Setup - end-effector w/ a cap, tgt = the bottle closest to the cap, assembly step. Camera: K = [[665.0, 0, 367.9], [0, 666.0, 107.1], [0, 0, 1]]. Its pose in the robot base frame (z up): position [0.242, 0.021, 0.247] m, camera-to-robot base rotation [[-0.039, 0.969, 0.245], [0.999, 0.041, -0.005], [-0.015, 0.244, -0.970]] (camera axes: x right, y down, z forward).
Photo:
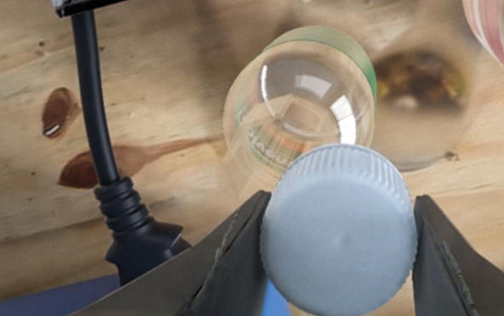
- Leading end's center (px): (341, 210)
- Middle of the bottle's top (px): (277, 167)
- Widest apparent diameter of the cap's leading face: 139 px
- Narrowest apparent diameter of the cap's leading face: 133 px
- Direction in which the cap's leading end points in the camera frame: [-0.01, -0.16, 0.99]
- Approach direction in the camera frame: [0.01, -0.24, 0.97]
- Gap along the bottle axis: 6.8 mm
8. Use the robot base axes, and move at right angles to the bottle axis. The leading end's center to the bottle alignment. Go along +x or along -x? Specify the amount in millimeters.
7.3 mm -x
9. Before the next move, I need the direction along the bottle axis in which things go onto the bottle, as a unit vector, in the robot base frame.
[0.00, 0.00, -1.00]
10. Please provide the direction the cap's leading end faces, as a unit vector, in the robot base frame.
[0.09, -0.02, -1.00]
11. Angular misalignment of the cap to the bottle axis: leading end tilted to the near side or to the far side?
Far side
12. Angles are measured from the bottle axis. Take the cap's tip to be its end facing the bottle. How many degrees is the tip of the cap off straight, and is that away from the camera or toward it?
5°, away from the camera
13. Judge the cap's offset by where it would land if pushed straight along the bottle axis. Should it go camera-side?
Yes.
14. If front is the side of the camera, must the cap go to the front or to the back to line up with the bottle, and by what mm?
To the front, 3.4 mm.
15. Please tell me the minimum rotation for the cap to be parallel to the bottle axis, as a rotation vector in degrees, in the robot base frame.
[1, 5, 0]
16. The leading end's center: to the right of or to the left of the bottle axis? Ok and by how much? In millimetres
17.2 mm right
